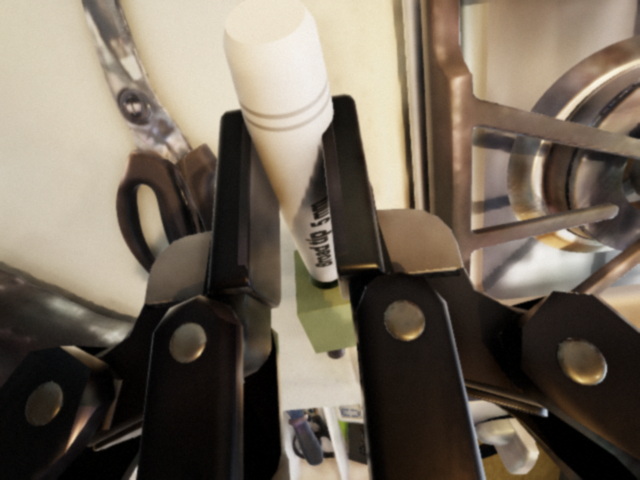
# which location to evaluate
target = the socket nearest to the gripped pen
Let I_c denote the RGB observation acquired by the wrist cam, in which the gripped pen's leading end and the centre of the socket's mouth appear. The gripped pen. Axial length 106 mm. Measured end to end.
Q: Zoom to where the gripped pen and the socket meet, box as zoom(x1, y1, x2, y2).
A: zoom(240, 130, 430, 320)
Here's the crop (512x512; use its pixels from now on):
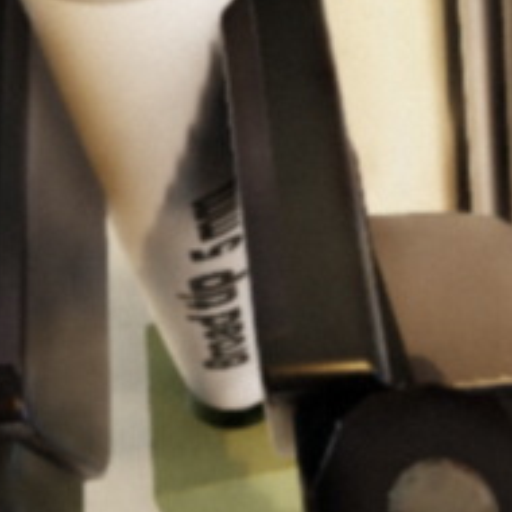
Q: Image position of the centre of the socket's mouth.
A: (237, 385)
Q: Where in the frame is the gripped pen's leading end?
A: (231, 360)
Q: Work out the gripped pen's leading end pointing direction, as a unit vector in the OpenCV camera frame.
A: [0.10, 0.39, 0.92]
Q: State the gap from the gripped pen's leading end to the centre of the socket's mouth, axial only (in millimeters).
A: 6.4 mm
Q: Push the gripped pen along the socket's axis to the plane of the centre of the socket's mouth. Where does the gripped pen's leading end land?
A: (238, 382)
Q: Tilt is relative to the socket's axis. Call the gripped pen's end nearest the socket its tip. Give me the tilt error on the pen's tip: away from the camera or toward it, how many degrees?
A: Away from the camera, 23°
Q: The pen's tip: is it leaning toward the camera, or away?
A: away
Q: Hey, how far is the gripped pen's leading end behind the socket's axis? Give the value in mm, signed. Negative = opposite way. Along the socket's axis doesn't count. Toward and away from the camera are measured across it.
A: 0.5
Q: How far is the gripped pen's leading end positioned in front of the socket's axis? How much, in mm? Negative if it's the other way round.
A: -0.5
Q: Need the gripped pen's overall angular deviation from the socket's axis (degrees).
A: 23°
